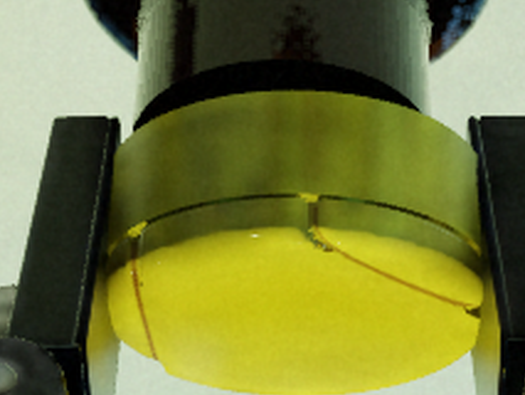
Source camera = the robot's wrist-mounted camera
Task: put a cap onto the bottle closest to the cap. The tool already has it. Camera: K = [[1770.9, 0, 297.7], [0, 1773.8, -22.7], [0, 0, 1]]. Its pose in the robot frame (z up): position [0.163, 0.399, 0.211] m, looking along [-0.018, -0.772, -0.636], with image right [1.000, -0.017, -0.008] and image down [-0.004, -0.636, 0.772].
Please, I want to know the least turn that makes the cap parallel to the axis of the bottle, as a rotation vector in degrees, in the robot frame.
[-6, 0, 0]
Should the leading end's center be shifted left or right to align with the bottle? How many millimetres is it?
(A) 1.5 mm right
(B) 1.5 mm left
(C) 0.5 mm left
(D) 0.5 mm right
B
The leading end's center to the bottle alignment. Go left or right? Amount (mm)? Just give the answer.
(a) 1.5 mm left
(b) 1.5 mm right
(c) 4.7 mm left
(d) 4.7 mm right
a
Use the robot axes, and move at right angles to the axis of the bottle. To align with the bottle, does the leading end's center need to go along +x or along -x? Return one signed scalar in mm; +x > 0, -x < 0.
-1.5
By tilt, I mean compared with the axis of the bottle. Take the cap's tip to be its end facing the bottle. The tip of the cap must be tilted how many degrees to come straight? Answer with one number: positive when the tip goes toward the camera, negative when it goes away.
-6°
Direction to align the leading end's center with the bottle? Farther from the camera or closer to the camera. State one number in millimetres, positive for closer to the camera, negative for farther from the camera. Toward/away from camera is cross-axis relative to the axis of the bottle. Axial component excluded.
1.3
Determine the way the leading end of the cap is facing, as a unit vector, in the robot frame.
[0.00, 0.11, -0.99]
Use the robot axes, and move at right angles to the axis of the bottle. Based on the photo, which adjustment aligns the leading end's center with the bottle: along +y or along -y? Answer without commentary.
+y
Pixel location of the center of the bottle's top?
(282, 150)
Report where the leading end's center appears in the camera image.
(296, 181)
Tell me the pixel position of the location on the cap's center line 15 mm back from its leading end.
(294, 315)
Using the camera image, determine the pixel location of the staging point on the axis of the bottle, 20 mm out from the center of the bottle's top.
(279, 318)
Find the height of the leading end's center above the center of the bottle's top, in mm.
3.2 mm
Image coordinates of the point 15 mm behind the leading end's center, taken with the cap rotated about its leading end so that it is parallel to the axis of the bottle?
(294, 308)
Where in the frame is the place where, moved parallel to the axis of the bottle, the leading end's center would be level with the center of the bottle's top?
(296, 157)
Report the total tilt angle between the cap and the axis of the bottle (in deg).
6°
